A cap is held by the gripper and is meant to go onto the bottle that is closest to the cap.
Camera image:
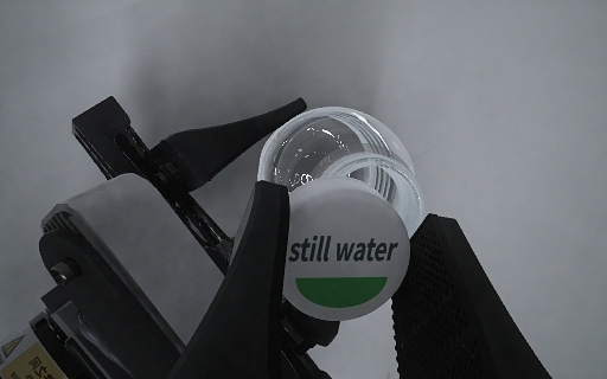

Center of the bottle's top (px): (374, 210)
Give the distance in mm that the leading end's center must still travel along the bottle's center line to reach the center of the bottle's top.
Unclear when looking along the axis: about 0 to 7 mm. A look from the side would settle it.
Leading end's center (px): (332, 239)
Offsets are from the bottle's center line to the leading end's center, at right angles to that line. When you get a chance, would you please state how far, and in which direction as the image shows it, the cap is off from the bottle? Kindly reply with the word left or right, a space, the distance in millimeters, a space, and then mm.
left 10.7 mm
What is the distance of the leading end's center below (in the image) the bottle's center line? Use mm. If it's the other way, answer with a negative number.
+6.5
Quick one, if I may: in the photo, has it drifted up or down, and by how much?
Down, 6.5 mm
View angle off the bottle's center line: 14 degrees
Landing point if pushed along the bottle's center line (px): (330, 237)
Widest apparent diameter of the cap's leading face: 132 px
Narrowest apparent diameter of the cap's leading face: 121 px
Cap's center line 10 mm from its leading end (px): (341, 255)
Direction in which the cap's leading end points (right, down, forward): [-0.15, -0.25, 0.96]
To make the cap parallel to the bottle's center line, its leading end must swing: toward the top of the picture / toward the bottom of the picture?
Down
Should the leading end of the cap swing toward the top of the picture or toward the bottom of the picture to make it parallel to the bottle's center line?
Down
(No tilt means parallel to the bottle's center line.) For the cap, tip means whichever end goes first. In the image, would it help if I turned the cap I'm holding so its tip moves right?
Yes
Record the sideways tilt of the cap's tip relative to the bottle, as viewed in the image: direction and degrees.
Left, 5°
